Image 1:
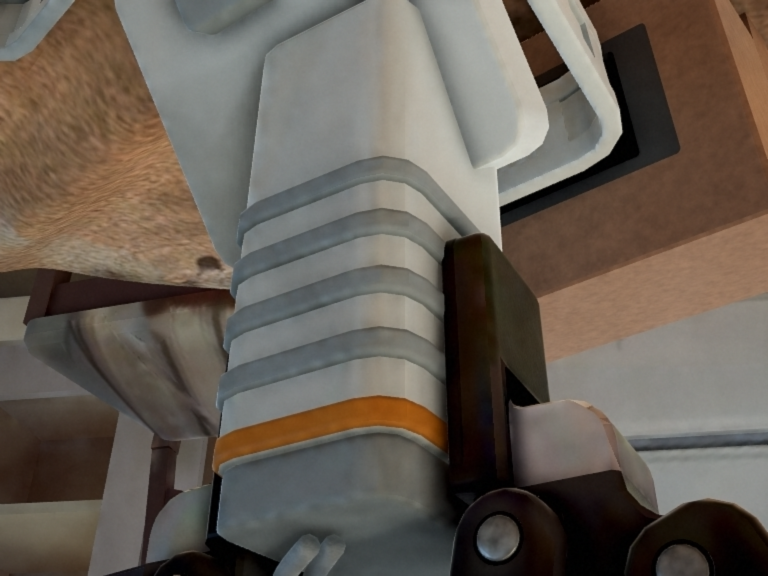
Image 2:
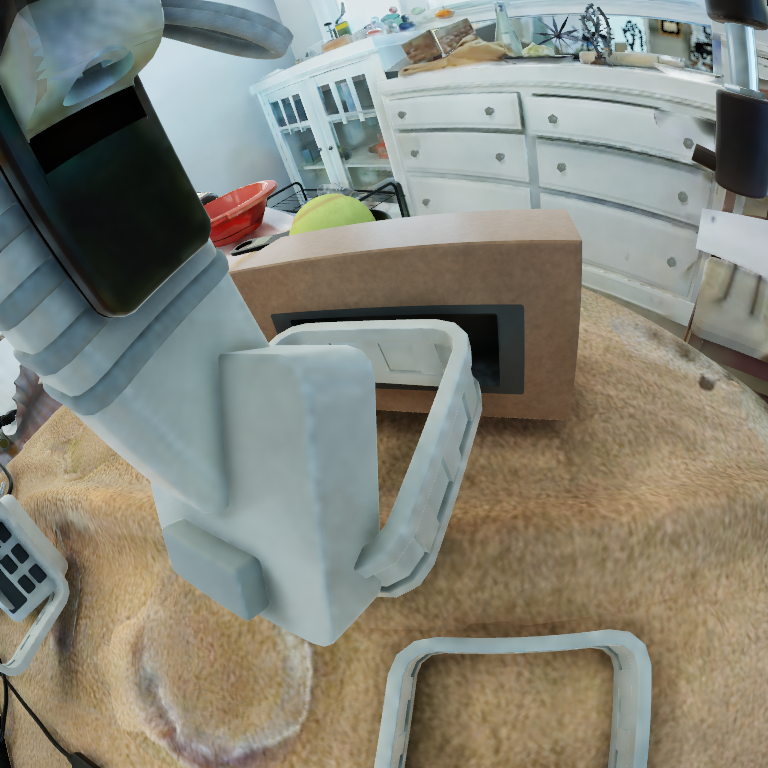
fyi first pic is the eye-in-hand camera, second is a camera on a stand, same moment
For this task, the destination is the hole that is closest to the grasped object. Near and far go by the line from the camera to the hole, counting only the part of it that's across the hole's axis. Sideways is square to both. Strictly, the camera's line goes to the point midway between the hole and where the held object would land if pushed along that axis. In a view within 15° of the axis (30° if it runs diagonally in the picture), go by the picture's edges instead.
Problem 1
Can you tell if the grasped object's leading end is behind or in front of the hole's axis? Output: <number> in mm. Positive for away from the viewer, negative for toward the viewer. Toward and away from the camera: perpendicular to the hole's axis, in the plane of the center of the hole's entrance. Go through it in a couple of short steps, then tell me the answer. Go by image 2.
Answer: Image 2: leading end at (378, 349), hole at (390, 350)
Image 1: leading end at (479, 172), hole at (480, 168)
Let g be the gap along the axis, d the offset away from image 2's camera, and s the offset to the right in image 2
s ≈ -4.1 mm
In image 2 it looks 1.5 mm out along the axis: 0.62 g + 0.78 d + 0.02 s = 1.5
In image 1 it looks 0.9 mm across the axis (down is positive): -0.96 d + 0.28 s = 0.9
Solving: g = 5.2 mm, d = -2.1 mm
Answer: -2.1
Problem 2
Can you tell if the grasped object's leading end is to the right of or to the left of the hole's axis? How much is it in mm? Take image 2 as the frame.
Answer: Left, 4.1 mm
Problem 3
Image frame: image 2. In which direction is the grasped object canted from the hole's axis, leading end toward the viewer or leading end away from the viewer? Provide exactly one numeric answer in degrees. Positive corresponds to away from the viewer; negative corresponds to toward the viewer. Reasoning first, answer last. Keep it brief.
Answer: If it were straight, the grasped object would be seen about 39° from end-on
It's seen about 51° from end-on
Its tail end leans 51 - 39 = 12° away from the viewer, so its leading end points toward the viewer
Answer: -12
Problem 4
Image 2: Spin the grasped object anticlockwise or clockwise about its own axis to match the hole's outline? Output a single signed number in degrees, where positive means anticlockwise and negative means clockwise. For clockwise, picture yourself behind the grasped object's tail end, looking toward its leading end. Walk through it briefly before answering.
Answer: Across its leading end, its midline runs from (311, 348) to (462, 350)
Matched to the hole, that would run from (308, 344) to (463, 355)
So it's rolled about 4° anticlockwise
Answer: -4
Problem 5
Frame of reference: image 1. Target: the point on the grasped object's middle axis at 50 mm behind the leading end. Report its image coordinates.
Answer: (368, 37)
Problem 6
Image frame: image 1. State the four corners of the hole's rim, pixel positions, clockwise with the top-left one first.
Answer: (353, 179), (612, 50), (640, 155), (364, 273)
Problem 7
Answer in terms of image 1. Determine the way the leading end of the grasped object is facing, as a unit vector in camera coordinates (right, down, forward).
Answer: [0.53, 0.46, 0.71]
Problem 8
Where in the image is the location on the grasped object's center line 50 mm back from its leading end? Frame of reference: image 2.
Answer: (313, 471)
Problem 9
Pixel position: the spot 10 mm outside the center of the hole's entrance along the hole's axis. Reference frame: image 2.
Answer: (381, 366)
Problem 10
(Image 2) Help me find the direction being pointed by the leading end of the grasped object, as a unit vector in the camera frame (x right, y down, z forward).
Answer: [0.36, -0.74, 0.57]
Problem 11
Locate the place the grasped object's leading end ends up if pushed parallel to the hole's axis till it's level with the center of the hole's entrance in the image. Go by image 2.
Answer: (383, 341)
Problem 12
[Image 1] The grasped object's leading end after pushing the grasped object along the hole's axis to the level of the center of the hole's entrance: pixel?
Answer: (490, 179)
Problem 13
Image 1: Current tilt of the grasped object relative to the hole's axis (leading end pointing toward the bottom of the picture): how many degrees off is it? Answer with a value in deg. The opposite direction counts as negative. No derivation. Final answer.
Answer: +11
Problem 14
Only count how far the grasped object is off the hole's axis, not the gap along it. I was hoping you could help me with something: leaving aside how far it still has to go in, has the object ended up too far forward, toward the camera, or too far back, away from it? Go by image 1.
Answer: forward
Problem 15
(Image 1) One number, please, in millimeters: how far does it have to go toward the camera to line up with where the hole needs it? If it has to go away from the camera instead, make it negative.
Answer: -4.5 mm
